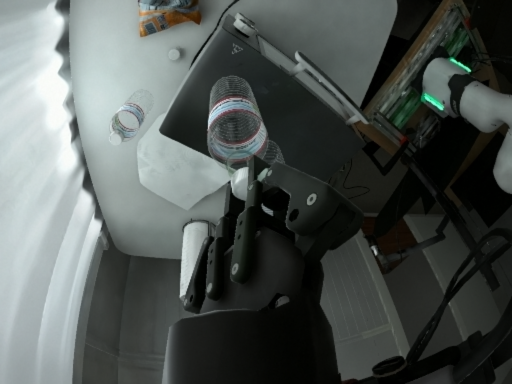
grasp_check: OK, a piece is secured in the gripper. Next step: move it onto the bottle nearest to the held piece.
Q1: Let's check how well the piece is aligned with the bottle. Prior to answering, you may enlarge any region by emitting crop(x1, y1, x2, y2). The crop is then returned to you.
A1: crop(190, 110, 290, 210)
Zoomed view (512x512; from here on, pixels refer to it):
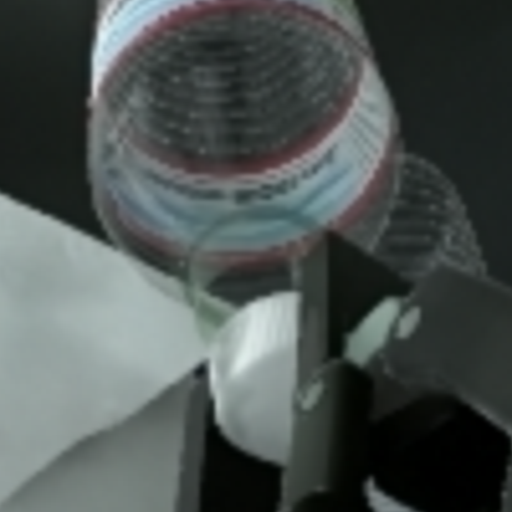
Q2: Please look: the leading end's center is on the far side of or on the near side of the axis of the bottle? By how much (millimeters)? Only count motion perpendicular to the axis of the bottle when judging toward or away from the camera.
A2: near side, 2 mm
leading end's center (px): x=294, y=358
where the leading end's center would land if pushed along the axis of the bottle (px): x=279, y=263
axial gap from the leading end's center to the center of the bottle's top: 25 mm
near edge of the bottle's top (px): x=250, y=209
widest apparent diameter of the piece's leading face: 172 px
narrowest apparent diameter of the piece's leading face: 126 px
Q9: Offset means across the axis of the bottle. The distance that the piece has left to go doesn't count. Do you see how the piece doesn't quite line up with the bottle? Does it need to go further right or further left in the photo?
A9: It needs to go further left.
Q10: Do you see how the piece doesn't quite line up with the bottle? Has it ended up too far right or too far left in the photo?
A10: It's ended up too far right.
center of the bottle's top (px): x=260, y=275
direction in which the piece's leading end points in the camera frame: [-0.16, -0.70, 0.69]
